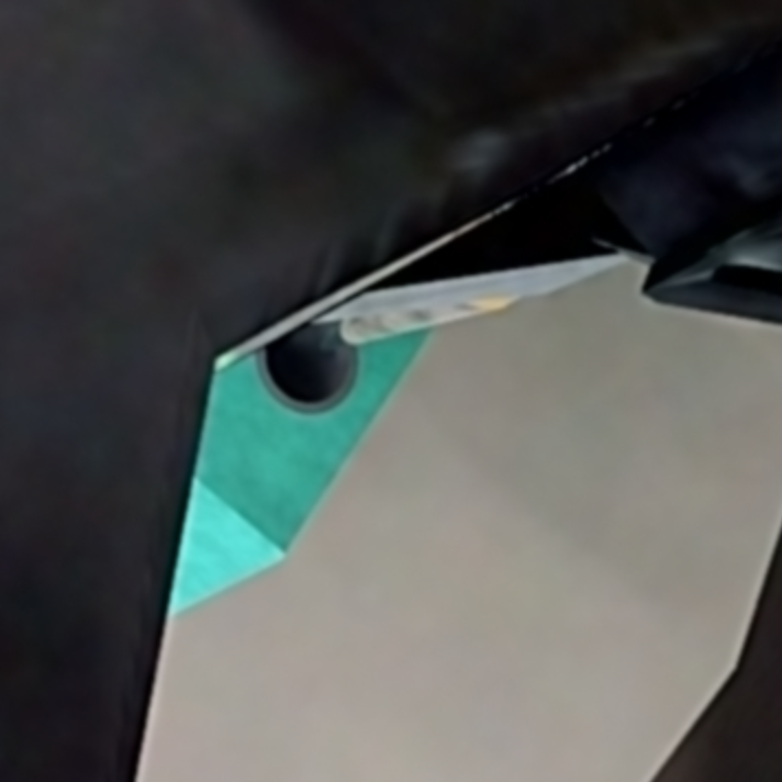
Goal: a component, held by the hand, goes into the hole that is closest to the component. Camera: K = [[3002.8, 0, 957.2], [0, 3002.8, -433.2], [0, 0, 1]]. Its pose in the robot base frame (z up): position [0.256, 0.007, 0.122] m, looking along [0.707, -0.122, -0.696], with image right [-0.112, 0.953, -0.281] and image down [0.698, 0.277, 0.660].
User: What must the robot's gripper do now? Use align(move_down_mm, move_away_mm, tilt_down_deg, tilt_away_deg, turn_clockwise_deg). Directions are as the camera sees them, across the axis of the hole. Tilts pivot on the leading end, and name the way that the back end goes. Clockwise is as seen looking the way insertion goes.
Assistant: align(0.1, 0.3, 0, -4, 0)
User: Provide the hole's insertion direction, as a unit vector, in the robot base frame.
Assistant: [0.85, -0.53, 0.00]
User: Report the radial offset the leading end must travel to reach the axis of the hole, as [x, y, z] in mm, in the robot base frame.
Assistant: [0.1, 0.2, -0.2]
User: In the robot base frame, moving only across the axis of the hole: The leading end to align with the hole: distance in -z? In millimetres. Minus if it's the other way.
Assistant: 0
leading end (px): (323, 347)
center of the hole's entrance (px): (307, 357)
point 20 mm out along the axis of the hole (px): (450, 273)
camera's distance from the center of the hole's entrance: 21.8 cm
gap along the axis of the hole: 3 mm
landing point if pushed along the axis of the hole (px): (303, 358)
